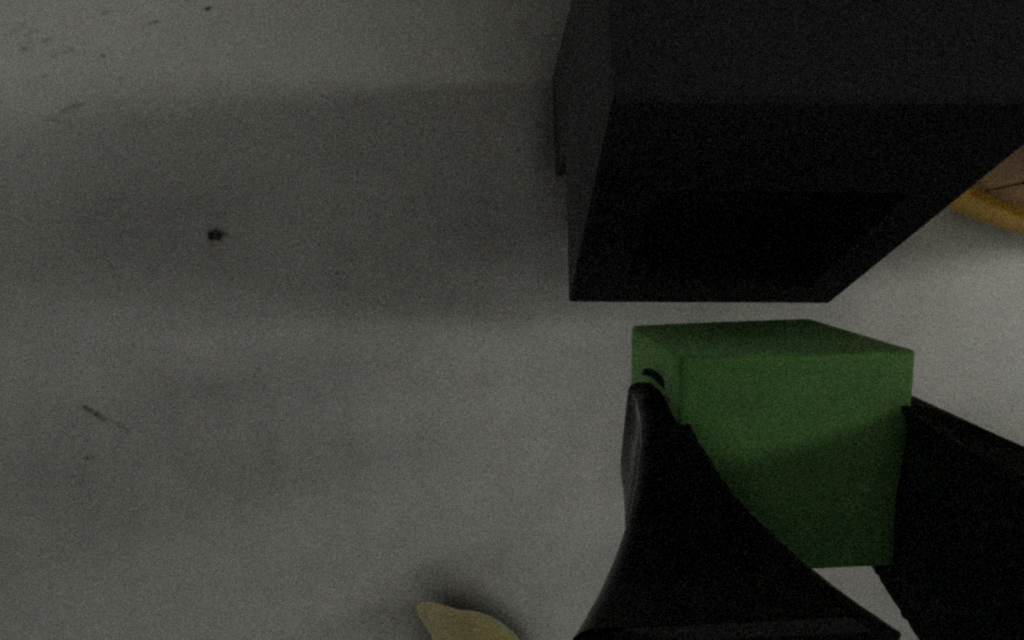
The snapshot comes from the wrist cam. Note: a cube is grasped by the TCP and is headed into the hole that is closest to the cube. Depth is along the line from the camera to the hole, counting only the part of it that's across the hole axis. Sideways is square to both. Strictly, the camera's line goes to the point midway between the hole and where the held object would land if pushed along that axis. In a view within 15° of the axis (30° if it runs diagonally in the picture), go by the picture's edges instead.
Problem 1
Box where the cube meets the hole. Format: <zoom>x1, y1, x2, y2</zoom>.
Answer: <zoom>434, 0, 1024, 590</zoom>
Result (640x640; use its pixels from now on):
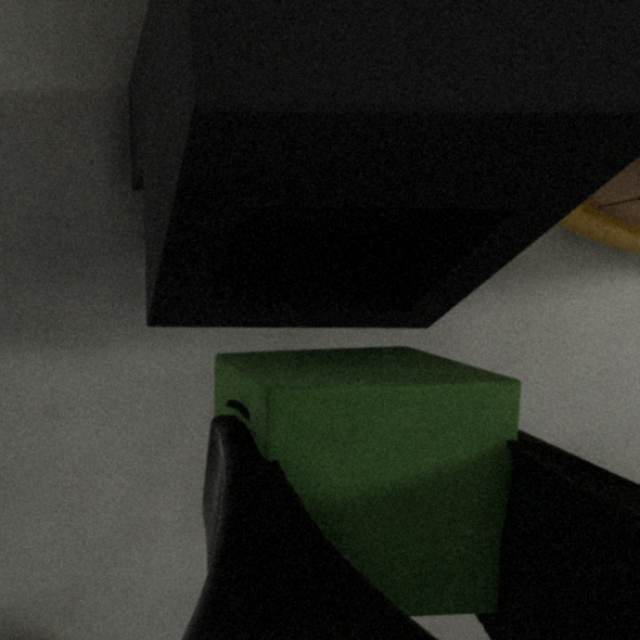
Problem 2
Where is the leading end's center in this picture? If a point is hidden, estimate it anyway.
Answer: (348, 362)
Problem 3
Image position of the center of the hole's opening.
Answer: (338, 266)
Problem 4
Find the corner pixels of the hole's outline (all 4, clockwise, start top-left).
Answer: (244, 206), (520, 208), (408, 310), (203, 309)
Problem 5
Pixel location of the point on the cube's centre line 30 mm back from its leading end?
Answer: (344, 546)
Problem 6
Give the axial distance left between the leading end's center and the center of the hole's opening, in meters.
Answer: 0.0164 m
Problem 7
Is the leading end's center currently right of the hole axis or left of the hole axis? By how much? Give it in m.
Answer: left, 0.0003 m
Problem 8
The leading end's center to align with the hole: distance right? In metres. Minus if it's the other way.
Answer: 0.0003
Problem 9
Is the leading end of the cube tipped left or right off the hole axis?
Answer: right
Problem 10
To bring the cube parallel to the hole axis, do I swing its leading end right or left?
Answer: left
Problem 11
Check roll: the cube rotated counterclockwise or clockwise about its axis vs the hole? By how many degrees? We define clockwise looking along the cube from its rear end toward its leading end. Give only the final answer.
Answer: clockwise, 1 deg
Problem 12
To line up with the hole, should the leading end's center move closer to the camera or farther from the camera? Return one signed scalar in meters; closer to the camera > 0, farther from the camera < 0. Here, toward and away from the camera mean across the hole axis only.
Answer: 0.0005
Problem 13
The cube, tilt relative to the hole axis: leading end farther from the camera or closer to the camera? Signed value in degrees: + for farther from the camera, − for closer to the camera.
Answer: -26
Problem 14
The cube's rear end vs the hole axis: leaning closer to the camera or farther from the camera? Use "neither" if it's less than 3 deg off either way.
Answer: farther
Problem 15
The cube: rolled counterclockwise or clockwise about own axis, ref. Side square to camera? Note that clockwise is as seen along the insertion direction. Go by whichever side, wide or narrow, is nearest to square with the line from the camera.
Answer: clockwise
